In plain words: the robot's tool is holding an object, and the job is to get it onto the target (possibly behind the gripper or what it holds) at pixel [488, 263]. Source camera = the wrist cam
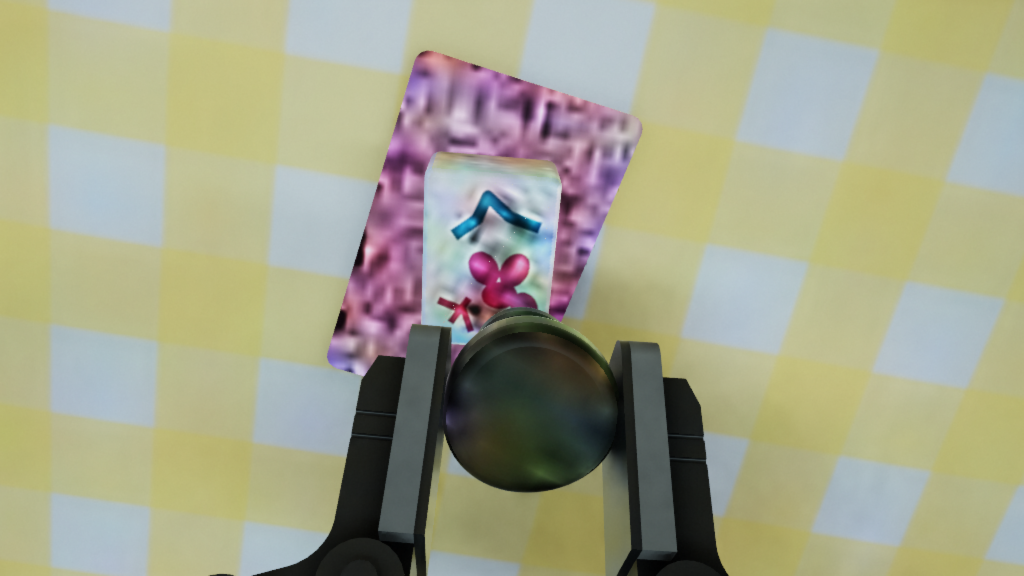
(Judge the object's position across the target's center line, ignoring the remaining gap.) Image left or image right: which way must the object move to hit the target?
Image left

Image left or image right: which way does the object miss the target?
Image right

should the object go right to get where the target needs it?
no

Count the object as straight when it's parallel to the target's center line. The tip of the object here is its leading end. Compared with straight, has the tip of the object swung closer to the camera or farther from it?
farther

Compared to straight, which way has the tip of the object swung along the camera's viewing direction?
Away from the camera

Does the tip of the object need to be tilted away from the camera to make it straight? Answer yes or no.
no

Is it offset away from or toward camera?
Away

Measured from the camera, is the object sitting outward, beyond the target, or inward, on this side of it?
Outward
